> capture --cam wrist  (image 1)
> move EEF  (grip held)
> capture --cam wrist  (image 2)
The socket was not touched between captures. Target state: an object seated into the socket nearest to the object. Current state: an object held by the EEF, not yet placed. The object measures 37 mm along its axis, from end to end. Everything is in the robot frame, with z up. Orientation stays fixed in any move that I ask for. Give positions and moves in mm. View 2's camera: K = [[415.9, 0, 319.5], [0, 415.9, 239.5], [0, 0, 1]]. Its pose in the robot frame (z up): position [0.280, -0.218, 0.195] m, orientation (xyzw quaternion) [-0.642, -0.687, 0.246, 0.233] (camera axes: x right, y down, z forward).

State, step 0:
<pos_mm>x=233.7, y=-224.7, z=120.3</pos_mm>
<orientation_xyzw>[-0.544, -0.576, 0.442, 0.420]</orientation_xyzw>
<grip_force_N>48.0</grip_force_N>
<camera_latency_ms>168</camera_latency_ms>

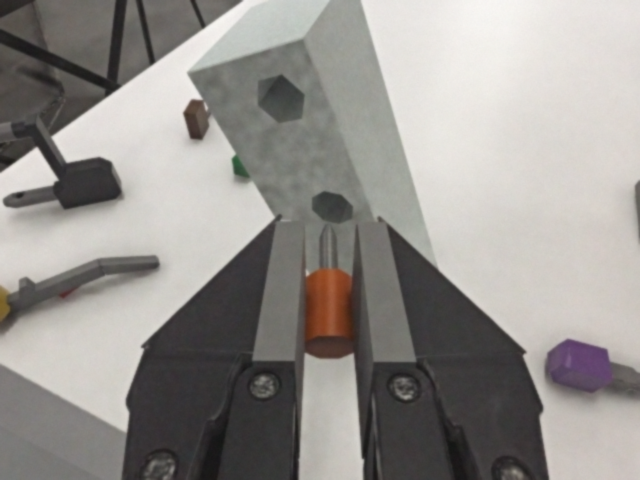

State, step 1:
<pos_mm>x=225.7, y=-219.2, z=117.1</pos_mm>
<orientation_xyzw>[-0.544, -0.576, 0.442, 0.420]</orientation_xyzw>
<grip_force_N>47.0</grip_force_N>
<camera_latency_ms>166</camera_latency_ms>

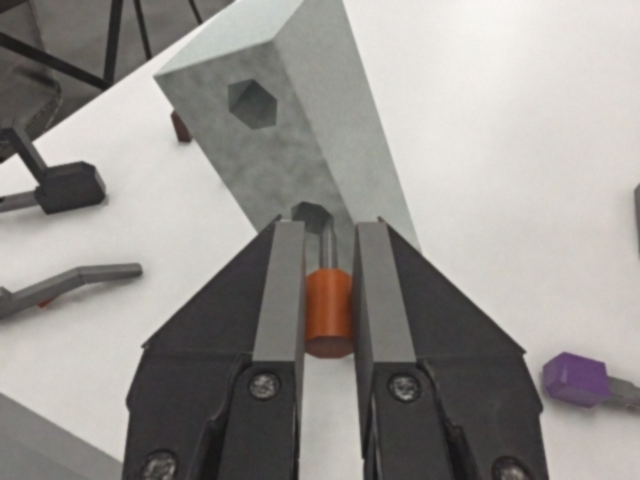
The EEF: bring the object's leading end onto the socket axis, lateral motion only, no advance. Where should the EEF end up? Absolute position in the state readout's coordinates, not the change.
x=224.4, y=-225.0, z=113.5
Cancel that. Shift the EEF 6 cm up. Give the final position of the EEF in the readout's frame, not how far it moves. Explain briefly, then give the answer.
Now at x=225.7, y=-219.2, z=117.1
Move by x=0.0, y=0.0, z=60.0
x: 225.7 + 0.0 = 225.7
y: -219.2 + 0.0 = -219.2
z: 117.1 + 60.0 = 177.1
So: x=225.7, y=-219.2, z=177.1
